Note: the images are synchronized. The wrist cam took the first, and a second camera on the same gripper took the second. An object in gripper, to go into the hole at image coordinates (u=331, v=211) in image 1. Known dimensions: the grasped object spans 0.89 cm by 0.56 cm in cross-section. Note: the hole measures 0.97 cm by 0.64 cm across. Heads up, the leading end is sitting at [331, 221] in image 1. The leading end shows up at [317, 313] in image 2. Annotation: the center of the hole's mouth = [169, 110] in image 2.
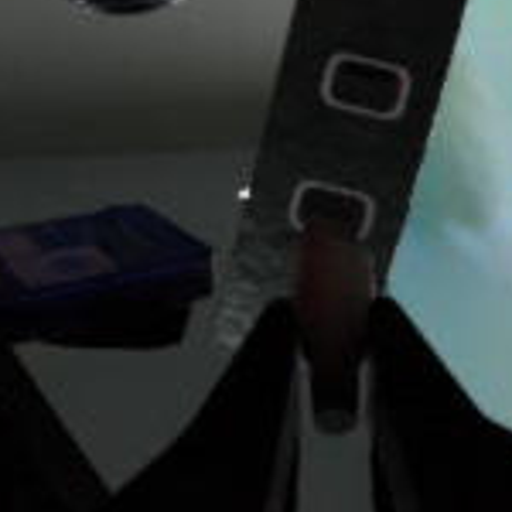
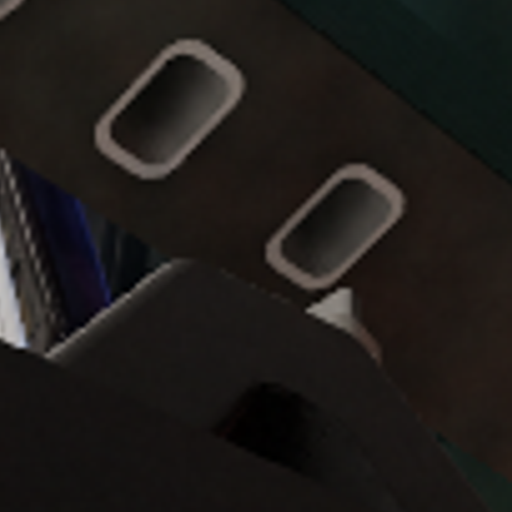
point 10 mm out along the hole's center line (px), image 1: [326, 238]
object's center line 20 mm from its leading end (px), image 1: [333, 337]
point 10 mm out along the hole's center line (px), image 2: [199, 176]
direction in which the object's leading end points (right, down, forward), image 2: [0.01, -0.58, 0.82]
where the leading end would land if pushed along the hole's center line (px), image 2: [240, 156]
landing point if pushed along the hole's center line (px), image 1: [343, 163]

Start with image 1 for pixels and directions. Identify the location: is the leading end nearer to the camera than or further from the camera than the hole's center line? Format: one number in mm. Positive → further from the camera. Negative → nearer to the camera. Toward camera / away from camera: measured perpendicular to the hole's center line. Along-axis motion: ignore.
-7.7

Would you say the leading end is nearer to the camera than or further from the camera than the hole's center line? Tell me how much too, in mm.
7.7 mm nearer

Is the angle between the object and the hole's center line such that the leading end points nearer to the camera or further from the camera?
nearer

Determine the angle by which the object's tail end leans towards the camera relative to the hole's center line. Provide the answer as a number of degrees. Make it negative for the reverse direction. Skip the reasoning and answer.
-15

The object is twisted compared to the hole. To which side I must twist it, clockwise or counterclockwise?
Counterclockwise

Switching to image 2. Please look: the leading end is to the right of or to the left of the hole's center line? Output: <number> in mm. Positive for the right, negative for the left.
3.5

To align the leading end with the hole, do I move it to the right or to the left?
left

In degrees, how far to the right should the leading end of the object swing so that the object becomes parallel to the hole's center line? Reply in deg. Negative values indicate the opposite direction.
-14
